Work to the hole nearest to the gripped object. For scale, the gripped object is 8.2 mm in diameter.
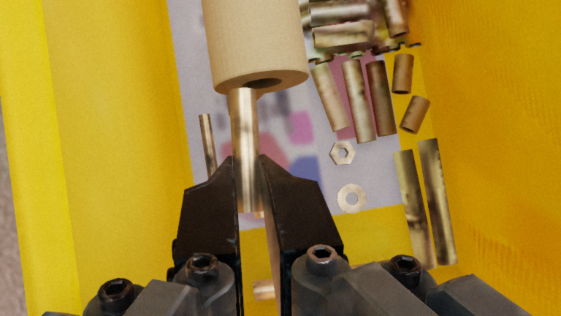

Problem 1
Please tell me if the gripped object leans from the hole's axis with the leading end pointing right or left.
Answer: right

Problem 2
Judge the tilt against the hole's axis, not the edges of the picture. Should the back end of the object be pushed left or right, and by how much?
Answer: Right, 5°

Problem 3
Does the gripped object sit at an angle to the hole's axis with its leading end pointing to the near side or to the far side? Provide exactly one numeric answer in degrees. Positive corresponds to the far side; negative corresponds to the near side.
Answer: +1

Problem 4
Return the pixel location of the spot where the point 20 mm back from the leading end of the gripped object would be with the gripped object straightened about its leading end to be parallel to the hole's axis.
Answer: x=251, y=155

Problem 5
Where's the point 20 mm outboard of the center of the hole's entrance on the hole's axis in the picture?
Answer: x=271, y=145

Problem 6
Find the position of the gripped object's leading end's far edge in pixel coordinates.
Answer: x=243, y=93

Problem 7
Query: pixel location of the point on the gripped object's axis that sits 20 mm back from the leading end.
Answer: x=246, y=155

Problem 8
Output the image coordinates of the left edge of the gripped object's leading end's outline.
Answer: x=228, y=91

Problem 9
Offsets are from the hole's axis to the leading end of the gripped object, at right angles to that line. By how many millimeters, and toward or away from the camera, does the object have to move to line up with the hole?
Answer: 4.6 mm away from the camera.

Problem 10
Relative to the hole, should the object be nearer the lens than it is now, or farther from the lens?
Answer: Farther

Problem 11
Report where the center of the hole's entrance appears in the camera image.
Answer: x=261, y=83

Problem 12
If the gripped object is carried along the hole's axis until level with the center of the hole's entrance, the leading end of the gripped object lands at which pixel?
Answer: x=241, y=83
